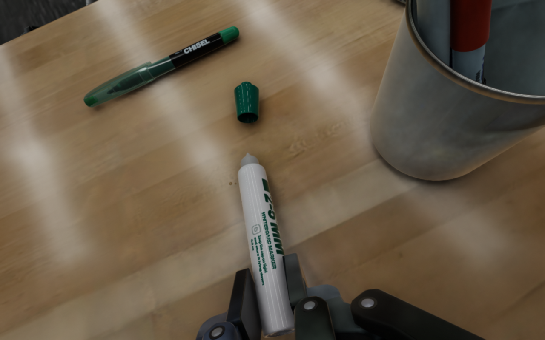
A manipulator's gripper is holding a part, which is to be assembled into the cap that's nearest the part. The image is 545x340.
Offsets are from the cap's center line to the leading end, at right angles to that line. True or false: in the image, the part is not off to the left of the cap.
False

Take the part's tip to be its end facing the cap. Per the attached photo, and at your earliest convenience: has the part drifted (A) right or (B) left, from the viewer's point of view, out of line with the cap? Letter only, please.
B

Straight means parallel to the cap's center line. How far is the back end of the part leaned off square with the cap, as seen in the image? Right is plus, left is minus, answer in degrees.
6°

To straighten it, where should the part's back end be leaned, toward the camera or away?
It should be leaned away from the camera.
